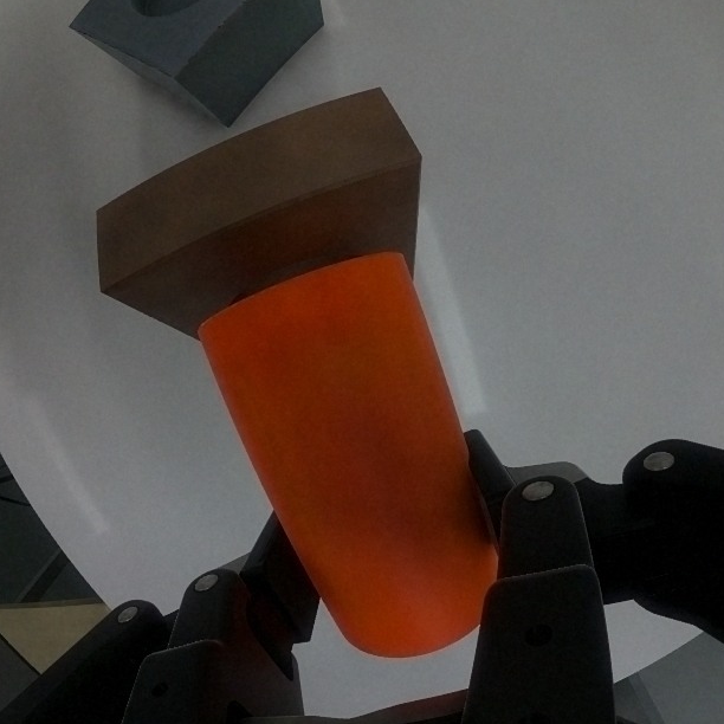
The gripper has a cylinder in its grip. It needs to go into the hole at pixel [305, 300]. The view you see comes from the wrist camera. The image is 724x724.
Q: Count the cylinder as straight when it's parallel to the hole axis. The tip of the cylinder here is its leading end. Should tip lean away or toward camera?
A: away
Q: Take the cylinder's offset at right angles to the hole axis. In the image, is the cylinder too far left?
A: Yes
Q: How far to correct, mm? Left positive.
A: -0.8 mm
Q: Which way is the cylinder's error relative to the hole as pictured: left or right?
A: Left
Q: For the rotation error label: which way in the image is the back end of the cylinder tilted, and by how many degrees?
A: Right, 2°
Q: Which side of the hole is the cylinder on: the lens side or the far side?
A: the lens side
